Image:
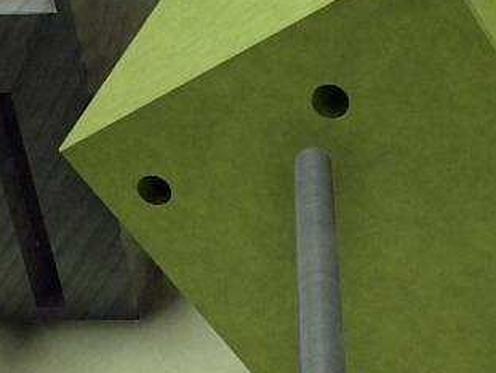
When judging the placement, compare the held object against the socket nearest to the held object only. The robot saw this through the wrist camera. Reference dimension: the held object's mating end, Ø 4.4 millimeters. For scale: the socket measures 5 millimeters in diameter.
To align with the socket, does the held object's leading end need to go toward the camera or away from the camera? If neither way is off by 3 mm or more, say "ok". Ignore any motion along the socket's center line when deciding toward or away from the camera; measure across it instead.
ok
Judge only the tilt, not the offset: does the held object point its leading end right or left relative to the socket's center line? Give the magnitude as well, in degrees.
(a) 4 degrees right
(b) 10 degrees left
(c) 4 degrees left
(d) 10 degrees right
b
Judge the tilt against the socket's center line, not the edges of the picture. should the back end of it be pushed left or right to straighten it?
left
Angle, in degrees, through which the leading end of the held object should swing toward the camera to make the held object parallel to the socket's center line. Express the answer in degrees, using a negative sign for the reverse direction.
7
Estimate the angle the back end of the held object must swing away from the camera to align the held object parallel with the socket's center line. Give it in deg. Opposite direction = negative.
7
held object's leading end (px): [312, 156]
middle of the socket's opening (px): [330, 101]
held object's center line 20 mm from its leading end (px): [316, 249]
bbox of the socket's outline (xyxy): [311, 84, 349, 118]
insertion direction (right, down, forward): [0.16, -0.57, 0.80]
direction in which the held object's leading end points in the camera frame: [-0.05, -0.53, 0.85]
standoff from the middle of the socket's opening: 12.6 mm
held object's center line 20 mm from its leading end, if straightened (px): [278, 257]
